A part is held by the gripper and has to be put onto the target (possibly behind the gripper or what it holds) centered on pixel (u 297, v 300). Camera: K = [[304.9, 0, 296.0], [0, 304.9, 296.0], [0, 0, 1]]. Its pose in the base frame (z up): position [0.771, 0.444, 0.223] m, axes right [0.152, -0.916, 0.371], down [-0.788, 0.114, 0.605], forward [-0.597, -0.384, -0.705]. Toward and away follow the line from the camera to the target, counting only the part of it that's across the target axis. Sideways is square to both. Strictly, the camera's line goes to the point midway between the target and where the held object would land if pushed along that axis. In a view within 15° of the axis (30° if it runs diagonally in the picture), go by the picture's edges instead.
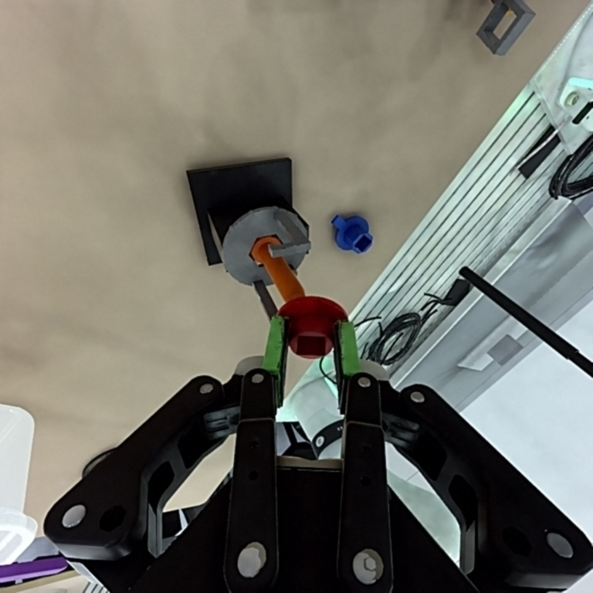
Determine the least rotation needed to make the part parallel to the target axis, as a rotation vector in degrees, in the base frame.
[25, 4, 0]

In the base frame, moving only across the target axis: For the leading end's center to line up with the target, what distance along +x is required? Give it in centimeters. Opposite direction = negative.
-0.03

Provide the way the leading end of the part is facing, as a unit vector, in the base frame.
[0.07, -0.42, -0.91]

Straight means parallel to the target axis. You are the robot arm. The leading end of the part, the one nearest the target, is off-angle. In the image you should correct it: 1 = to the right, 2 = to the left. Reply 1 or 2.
2

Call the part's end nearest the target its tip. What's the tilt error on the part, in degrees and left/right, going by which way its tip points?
23° right

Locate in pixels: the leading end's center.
x=311, y=323

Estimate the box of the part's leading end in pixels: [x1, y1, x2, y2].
[275, 295, 348, 347]

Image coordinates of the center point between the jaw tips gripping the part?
x=311, y=336

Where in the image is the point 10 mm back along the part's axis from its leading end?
x=311, y=337

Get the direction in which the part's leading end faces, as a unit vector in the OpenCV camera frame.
[0.06, -0.65, 0.76]

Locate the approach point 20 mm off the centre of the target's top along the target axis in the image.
x=310, y=322

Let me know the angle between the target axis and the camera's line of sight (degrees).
46

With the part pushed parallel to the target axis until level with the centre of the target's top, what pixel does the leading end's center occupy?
x=297, y=300

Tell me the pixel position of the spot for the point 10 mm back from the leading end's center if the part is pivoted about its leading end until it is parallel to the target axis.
x=319, y=336

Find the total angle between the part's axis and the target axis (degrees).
25
